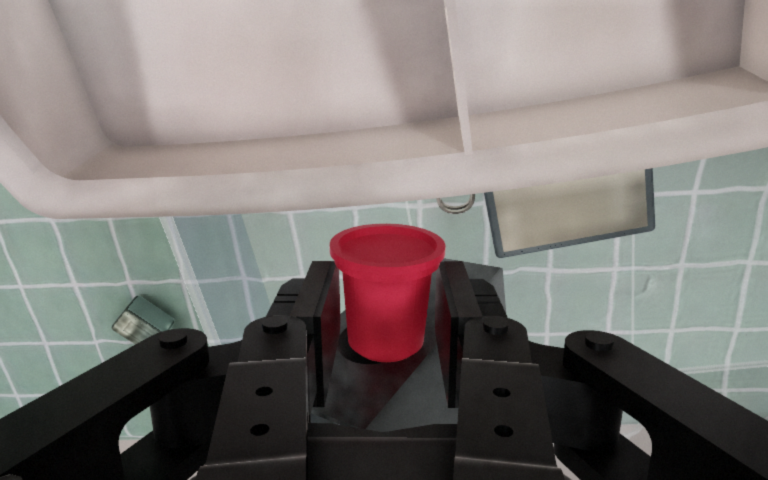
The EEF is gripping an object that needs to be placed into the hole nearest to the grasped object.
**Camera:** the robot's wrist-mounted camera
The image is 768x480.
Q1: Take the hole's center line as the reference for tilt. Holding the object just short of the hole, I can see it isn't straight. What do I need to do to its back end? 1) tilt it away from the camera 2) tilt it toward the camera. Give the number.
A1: 2
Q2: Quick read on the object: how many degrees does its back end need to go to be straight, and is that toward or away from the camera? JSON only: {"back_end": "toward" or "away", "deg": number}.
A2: {"back_end": "toward", "deg": 3.7}
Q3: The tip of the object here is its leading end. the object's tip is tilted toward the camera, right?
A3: yes
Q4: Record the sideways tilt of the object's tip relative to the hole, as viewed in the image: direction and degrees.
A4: Left, 10.4°
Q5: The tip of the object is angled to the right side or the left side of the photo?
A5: It is angled to the left side.
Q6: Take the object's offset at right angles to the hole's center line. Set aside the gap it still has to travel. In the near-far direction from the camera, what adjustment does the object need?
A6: Move it farther from the camera.
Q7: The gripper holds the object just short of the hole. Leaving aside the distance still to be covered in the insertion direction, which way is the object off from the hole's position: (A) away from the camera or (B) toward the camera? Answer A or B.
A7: B
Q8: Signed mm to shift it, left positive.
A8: 1.6 mm
